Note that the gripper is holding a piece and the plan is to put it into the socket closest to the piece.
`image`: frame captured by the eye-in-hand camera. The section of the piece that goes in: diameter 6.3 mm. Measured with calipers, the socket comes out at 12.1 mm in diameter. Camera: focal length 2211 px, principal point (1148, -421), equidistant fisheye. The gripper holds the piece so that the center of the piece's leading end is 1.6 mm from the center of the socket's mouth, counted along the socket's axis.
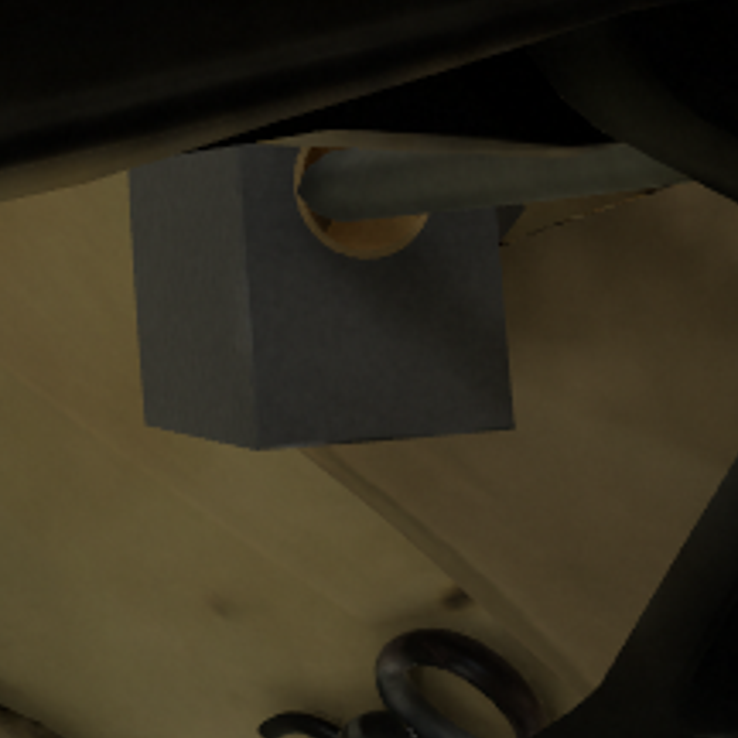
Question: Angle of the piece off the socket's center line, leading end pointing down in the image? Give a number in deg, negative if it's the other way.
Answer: 1

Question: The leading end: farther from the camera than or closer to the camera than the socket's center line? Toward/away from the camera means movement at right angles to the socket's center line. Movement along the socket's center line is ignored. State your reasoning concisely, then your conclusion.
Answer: Leading end at (305, 190), socket at (364, 183)
Gap along the axis ≈ 1.6 mm
Pushed straight in, it lands at (298, 191)
Its miss has a component of 66.1 px closer to the camera
Scale that way ≈ 10.24 px/mm
Offset = 66.1 / 10.24 = 6.5 mm
Answer: Closer

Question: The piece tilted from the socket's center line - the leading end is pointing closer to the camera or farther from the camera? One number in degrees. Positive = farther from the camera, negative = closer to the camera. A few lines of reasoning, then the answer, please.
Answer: Leading end at (305, 190)
50 mm back along its center line: (615, 148)
If it were straight, that would be at (555, 164)
The difference has a component of 63.3 px farther from the camera
At about 12.66 px/mm, that's 63.3 / 12.66 = 5.0 mm
Its rear end leans asin(5.0 / 50) = 6° that way, so its leading end points closer to the camera
Answer: -6
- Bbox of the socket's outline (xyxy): [301, 117, 425, 250]
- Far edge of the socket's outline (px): (425, 177)
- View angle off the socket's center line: 22°
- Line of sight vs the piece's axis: 26°
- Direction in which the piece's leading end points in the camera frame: [-0.73, 0.28, 0.62]
